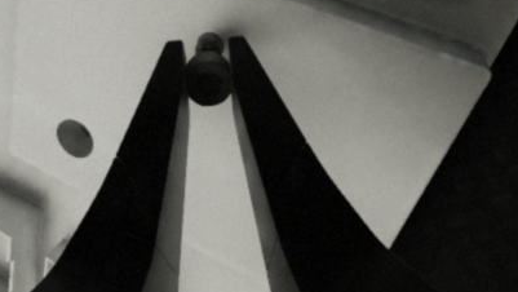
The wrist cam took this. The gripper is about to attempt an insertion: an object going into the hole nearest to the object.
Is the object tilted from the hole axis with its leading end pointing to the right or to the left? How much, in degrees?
Left, 22.2 degrees
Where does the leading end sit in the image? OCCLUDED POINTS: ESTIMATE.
[207, 49]
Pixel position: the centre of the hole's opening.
[210, 46]
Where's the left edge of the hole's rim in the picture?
[197, 44]
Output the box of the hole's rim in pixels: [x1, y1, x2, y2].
[197, 32, 224, 59]
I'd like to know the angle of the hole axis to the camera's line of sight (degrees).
27.9 degrees
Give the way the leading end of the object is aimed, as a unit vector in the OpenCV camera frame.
[-0.03, -0.34, 0.94]
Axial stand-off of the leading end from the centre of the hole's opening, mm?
3.5 mm
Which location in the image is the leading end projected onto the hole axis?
[206, 49]
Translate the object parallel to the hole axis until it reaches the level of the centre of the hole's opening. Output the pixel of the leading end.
[211, 46]
